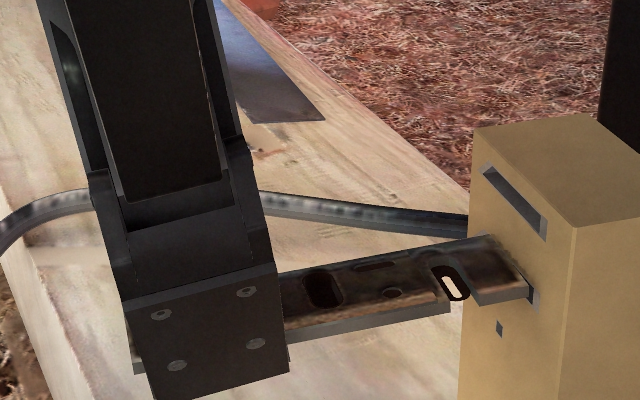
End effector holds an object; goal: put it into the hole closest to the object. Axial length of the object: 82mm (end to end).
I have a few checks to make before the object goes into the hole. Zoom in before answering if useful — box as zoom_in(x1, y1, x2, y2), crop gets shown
zoom_in(200, 40, 560, 400)
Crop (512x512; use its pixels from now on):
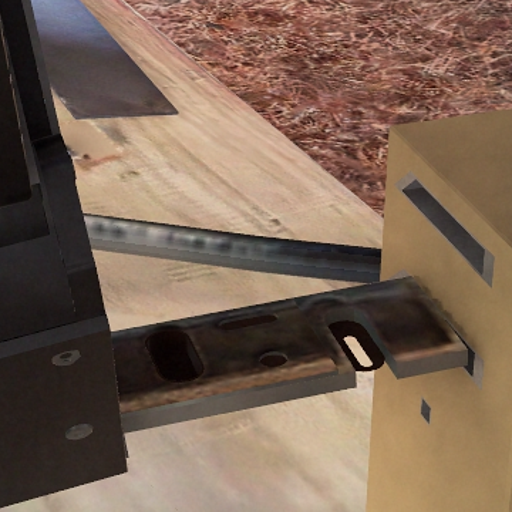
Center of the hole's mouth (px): (433, 318)
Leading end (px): (433, 311)
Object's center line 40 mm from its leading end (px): (178, 361)
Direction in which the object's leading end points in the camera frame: [0.97, -0.17, 0.18]
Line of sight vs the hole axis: 66.7°
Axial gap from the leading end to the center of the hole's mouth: 1 mm
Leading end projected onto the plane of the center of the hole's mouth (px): (441, 310)
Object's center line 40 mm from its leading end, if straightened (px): (181, 355)
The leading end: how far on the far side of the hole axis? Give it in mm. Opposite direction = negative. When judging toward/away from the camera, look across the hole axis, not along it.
-4
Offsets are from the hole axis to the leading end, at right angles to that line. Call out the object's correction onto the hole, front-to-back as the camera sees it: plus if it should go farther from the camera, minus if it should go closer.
+4 mm
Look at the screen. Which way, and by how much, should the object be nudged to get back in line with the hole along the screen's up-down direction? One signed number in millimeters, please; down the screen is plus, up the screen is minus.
+1 mm
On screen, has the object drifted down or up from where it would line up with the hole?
Up
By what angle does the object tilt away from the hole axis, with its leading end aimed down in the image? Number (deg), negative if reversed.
-1.2
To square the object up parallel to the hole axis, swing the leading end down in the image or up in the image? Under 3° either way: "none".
none
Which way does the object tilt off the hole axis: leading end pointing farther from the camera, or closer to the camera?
Closer
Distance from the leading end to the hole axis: 4 mm
